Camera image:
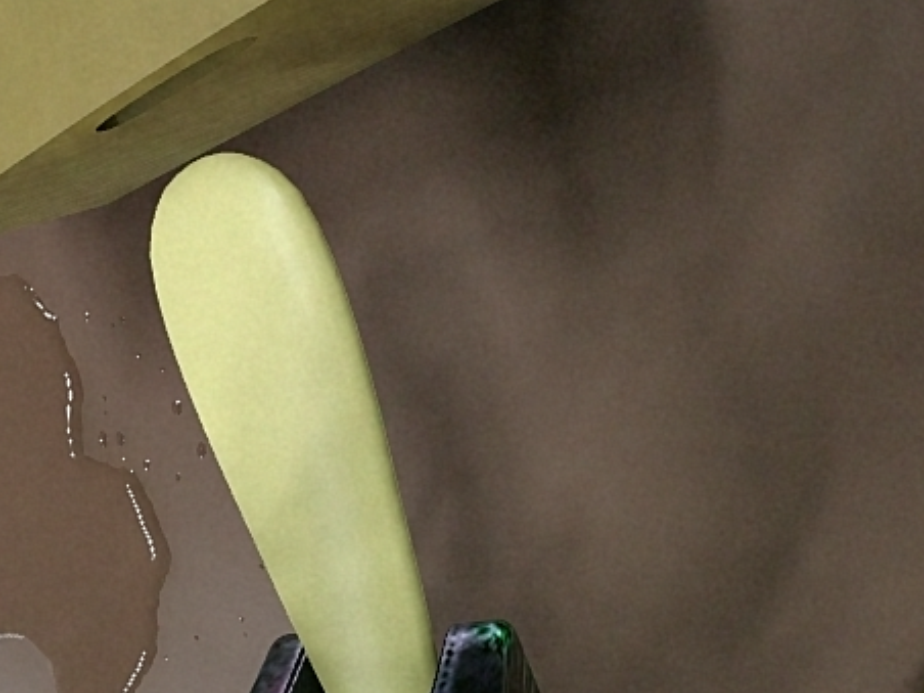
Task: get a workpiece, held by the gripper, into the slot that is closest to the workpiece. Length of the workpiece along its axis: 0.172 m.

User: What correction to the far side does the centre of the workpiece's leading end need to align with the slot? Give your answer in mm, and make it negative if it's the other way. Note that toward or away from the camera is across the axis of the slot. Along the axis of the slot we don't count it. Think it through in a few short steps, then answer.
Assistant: Leading end at (199, 160), slot at (170, 87)
Gap along the axis ≈ 8.6 mm
Pushed straight in, it lands at (170, 93)
Its miss has a component of 5.4 px to the far side
Scale that way ≈ 1.97 px/mm
Offset = 5.4 / 1.97 = 2.7 mm
=> -2.7
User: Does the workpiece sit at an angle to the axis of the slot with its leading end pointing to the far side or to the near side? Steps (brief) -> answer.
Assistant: If it were straight, the workpiece would be seen about 83° from end-on
It's seen about 76° from end-on
Its back end leans 83 - 76 = 7° to the near side, so its leading end points to the far side
=> Far side
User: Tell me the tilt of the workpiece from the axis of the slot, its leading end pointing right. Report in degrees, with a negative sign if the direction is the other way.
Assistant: 5
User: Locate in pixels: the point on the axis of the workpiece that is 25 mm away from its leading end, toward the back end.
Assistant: (268, 370)
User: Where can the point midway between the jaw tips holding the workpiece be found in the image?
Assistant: (396, 663)
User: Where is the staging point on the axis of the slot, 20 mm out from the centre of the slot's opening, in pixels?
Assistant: (242, 250)
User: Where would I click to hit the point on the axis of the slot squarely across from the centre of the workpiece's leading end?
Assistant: (201, 156)
